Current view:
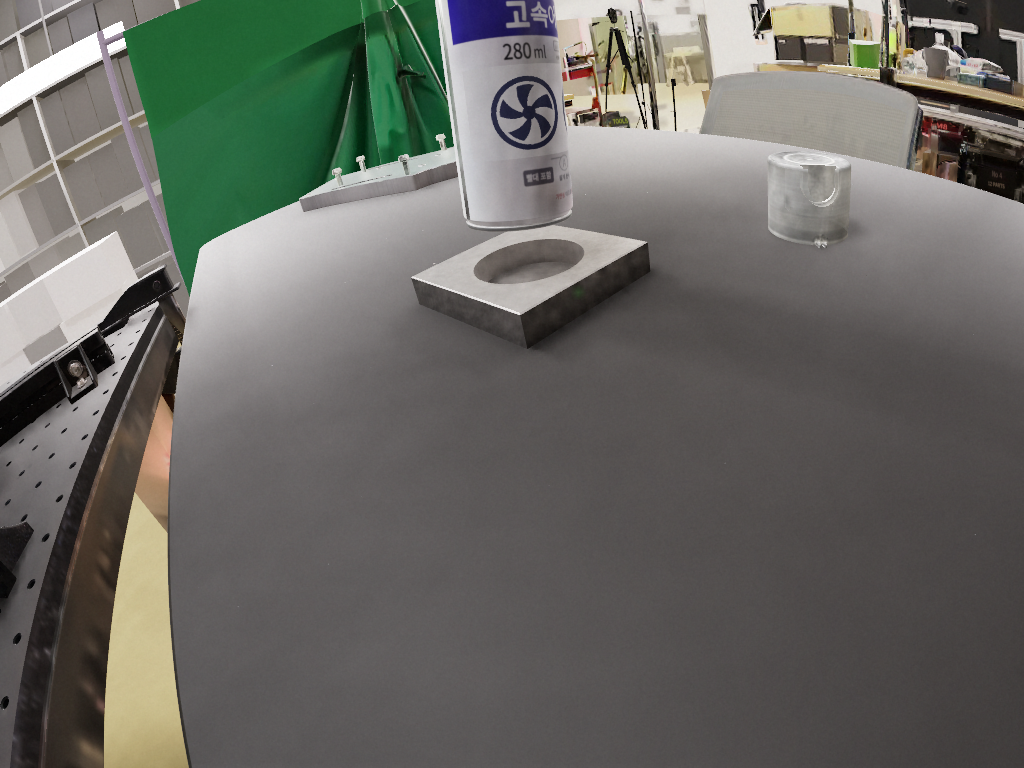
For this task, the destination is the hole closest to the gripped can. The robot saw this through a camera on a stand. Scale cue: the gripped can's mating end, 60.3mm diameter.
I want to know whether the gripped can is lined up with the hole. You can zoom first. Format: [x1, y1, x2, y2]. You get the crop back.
[290, 0, 700, 410]
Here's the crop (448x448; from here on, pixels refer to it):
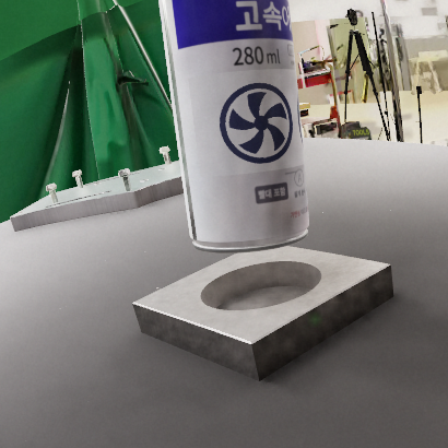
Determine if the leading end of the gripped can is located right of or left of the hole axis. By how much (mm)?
left, 0.4 mm
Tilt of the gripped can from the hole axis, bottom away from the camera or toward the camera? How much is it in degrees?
toward, 4°
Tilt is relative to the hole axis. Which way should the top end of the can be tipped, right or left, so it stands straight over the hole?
It should be tipped left.
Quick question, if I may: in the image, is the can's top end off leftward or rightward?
It is off 5° rightward.
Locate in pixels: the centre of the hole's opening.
(260, 283)
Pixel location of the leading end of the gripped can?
(250, 238)
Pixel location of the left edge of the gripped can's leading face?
(193, 245)
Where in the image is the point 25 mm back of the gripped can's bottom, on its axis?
(245, 190)
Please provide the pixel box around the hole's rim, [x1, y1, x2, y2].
[200, 261, 321, 310]
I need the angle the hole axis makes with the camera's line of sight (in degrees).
69°
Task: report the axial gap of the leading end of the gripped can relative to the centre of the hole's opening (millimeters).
25.1 mm
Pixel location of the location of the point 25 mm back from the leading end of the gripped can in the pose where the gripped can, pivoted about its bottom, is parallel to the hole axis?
(240, 192)
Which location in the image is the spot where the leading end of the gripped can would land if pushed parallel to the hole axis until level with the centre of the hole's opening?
(259, 283)
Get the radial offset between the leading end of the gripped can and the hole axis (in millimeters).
0.4 mm
